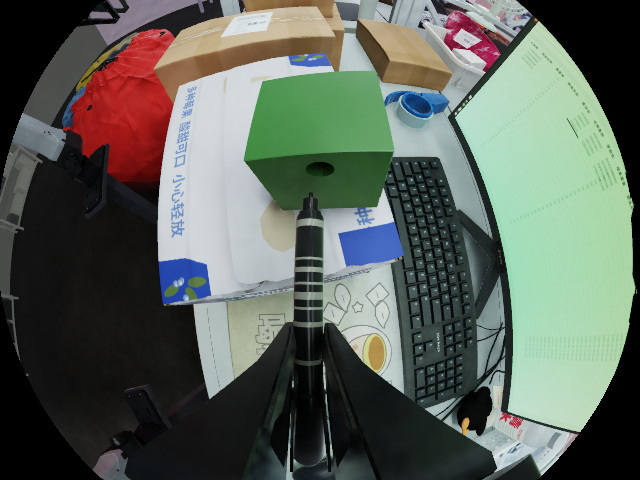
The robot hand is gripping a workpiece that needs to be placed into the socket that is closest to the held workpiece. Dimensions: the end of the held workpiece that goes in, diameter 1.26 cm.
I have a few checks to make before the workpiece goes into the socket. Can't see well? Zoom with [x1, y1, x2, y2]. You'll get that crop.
[240, 110, 410, 280]
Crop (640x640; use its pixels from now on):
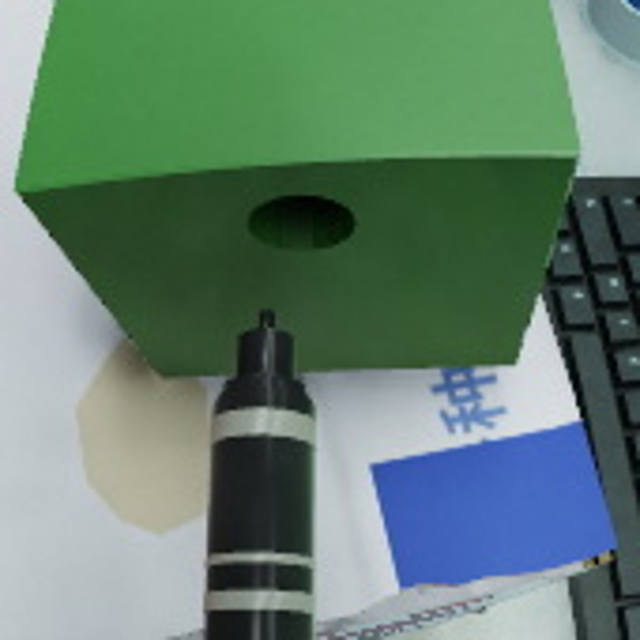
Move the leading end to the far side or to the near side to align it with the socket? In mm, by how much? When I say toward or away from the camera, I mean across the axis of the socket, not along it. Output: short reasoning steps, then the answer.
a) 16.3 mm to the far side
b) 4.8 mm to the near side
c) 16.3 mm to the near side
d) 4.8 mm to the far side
Leading end at (267, 309), socket at (301, 224)
Gap along the axis ≈ 9.4 mm
Pushed straight in, it lands at (268, 243)
Its miss has a component of 19.5 px to the far side
Scale that way ≈ 4.03 px/mm
Offset = 19.5 / 4.03 = 4.8 mm
So: b
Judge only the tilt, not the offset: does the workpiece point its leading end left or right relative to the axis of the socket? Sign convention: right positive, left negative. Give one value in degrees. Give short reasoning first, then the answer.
Leading end at (267, 309)
30 mm back along its center line: (261, 551)
If it were straight, that would be at (262, 551)
The difference has a component of 1.0 px left
At about 8.84 px/mm, that's 1.0 / 8.84 = 0.1 mm
Its tail end leans asin(0.1 / 30) = 0° that way
So: 0
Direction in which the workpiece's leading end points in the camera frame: [0.01, -0.97, 0.23]
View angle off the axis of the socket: 59°
